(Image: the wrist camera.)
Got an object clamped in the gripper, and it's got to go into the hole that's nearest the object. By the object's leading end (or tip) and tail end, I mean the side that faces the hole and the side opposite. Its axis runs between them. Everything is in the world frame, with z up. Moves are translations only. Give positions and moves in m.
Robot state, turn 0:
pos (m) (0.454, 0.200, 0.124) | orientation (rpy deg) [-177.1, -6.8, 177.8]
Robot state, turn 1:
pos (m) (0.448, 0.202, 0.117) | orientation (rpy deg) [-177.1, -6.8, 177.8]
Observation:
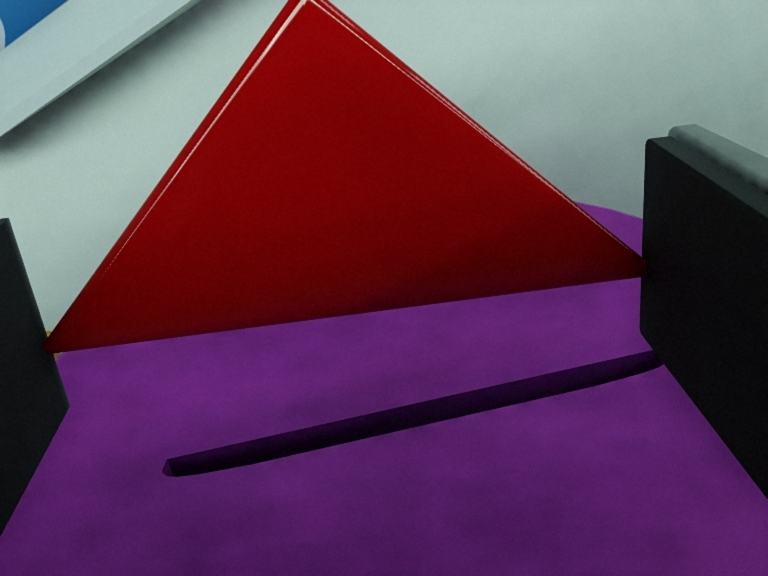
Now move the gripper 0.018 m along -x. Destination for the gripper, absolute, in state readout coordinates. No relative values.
(0.430, 0.202, 0.117)

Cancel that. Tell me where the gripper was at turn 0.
(0.454, 0.200, 0.124)

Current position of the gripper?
(0.448, 0.202, 0.117)
